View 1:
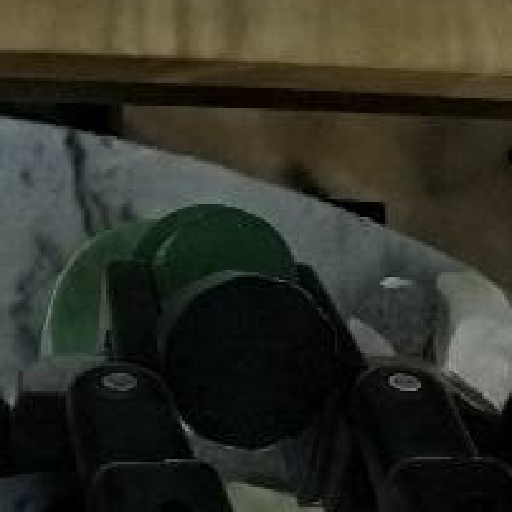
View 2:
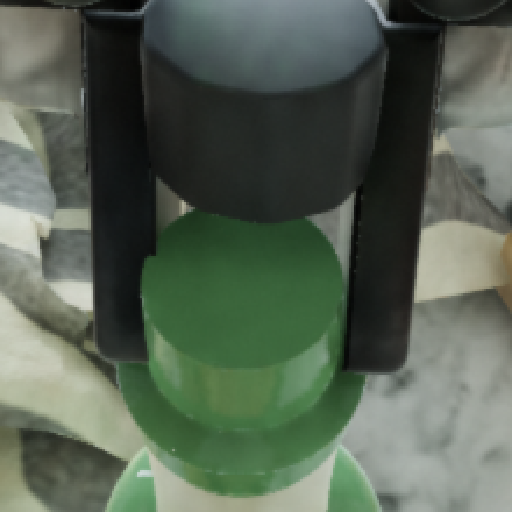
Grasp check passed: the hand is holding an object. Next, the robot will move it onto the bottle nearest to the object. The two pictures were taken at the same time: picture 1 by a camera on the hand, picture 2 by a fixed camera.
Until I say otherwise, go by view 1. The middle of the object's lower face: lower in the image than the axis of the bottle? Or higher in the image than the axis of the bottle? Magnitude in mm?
11.3 mm lower
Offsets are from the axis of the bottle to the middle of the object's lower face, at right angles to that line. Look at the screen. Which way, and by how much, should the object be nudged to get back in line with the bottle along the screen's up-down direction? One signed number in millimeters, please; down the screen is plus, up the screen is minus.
-11.3 mm
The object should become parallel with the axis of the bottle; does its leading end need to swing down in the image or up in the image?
Down
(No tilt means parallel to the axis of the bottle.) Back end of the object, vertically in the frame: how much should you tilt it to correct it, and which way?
10°, up
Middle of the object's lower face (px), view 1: (230, 352)
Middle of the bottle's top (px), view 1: (230, 277)
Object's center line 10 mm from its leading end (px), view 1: (244, 361)
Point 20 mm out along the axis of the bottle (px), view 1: (260, 256)
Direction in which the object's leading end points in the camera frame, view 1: [0.02, 0.05, 1.00]
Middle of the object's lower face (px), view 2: (259, 148)
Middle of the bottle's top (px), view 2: (242, 278)
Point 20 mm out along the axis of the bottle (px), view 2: (242, 147)
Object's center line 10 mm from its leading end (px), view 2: (263, 66)
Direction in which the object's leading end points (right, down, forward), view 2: [-0.04, 0.73, 0.68]
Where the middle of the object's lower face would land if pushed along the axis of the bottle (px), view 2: (259, 187)
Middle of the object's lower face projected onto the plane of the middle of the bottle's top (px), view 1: (222, 355)
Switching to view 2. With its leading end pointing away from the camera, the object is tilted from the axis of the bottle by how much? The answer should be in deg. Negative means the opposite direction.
-10
